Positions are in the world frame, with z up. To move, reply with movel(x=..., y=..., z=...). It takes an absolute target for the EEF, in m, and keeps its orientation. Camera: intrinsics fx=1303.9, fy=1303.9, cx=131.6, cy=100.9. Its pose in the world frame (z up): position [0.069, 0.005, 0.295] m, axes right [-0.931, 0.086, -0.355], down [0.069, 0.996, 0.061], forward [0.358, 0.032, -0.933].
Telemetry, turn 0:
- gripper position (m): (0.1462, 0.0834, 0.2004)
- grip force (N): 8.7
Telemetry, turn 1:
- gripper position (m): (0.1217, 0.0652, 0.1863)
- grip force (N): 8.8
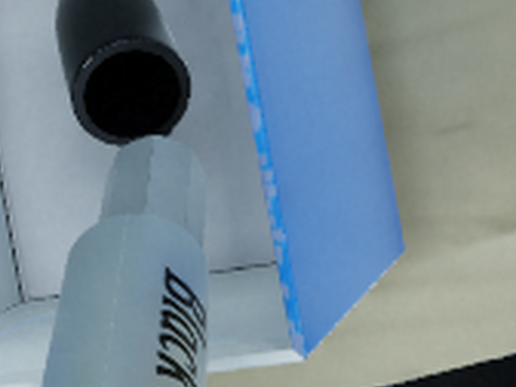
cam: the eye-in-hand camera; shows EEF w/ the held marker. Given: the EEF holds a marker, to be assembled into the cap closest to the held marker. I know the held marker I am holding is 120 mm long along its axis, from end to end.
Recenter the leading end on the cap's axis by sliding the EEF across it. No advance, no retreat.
movel(x=0.1211, y=0.0637, z=0.1868)
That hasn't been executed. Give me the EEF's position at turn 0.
(0.1462, 0.0834, 0.2004)
